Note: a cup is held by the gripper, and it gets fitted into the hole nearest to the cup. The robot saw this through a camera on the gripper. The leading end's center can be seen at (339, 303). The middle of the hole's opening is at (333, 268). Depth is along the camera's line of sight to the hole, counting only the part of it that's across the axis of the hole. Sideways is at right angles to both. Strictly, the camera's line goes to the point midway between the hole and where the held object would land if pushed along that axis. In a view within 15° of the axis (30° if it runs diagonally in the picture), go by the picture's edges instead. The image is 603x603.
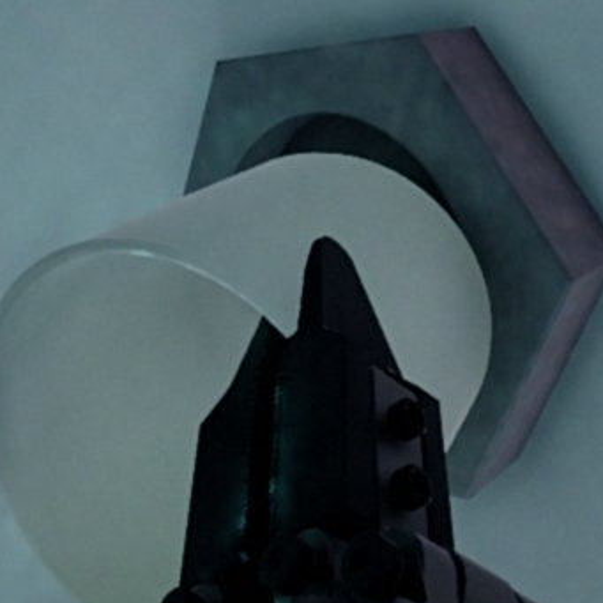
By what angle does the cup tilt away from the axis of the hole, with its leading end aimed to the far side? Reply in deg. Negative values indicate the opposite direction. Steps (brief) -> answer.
Leading end at (339, 303)
50 mm back along its center line: (235, 396)
If it were straight, that would be at (186, 372)
The difference has a component of 30.4 px to the near side
At about 3.24 px/mm, that's 30.4 / 3.24 = 9.4 mm
Its back end leans asin(9.4 / 50) = 11° that way, so its leading end points to the far side
Answer: 11
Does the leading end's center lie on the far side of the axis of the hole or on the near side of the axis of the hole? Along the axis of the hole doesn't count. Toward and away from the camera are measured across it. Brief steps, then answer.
Leading end at (339, 303), hole at (333, 268)
Gap along the axis ≈ 9.7 mm
Pushed straight in, it lands at (363, 293)
Its miss has a component of 17.6 px to the near side
Scale that way ≈ 3.02 px/mm
Offset = 17.6 / 3.02 = 5.8 mm
Answer: Near side
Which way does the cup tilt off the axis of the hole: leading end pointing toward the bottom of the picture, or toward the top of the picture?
Up
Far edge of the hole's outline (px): (236, 310)
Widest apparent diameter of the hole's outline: 317 px
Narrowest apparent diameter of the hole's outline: 236 px
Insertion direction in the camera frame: [0.65, -0.18, 0.74]
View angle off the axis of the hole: 42°
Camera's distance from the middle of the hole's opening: 24.0 cm
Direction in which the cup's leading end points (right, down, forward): [0.44, -0.25, 0.86]
